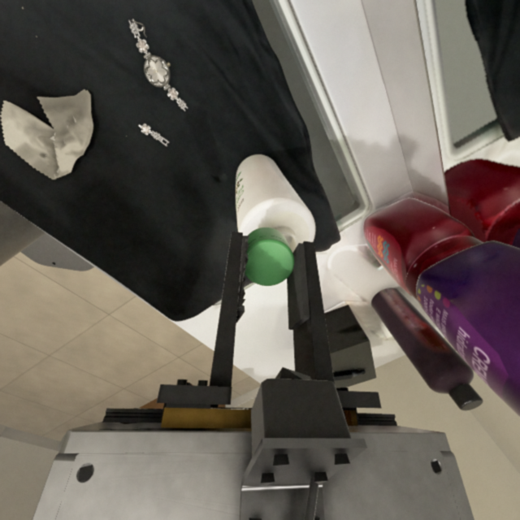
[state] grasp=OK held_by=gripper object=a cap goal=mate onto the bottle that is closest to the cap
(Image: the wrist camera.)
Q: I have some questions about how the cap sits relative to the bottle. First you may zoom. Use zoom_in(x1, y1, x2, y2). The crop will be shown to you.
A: zoom_in(210, 180, 320, 290)
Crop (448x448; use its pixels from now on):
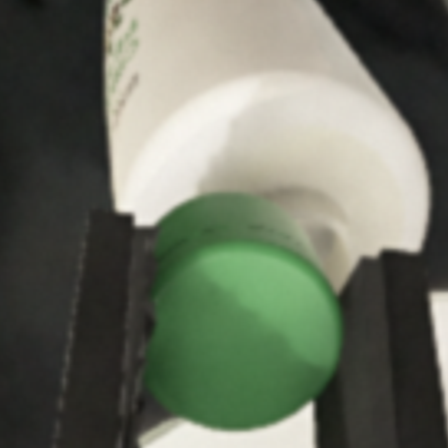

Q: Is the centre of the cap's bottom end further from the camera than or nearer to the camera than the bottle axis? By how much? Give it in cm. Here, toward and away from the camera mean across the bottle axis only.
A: 1.3 cm nearer

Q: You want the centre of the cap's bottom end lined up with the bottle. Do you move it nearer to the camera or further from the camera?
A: further

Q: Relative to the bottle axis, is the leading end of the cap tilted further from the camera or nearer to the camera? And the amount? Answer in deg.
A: 9° further

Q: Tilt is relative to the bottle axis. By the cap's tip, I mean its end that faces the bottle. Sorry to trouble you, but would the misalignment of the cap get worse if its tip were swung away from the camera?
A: Yes

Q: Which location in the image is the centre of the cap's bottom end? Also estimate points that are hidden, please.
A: (224, 279)

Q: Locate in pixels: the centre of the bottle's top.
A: (294, 270)

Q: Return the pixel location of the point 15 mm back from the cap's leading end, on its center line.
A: (233, 315)

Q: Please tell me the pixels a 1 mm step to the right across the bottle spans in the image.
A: 5.2

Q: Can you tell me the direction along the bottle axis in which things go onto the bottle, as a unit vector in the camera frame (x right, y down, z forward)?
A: [-0.12, -0.55, 0.83]

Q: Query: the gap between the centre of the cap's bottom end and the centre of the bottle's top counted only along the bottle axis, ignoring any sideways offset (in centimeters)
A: 1.7

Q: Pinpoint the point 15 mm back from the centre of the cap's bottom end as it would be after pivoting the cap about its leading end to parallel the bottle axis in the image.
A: (237, 327)

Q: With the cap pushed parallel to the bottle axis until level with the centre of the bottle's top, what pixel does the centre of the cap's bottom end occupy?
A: (212, 234)
